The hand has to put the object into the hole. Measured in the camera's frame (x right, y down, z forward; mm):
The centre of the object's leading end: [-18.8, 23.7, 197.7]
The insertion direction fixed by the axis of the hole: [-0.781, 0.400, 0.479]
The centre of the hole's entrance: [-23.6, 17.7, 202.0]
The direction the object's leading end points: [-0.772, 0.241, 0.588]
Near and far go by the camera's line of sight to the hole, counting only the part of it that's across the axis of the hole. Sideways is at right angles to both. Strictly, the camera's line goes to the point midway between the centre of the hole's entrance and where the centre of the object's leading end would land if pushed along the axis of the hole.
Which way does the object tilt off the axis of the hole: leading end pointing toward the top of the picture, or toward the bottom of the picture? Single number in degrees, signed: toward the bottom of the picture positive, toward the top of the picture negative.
-8
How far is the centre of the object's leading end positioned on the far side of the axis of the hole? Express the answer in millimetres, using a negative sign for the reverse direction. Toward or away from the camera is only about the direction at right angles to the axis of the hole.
-3
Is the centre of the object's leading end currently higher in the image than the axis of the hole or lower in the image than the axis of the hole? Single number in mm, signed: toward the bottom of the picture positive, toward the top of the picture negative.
8
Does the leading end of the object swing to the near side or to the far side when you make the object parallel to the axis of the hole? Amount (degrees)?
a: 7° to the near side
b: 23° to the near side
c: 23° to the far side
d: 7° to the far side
a
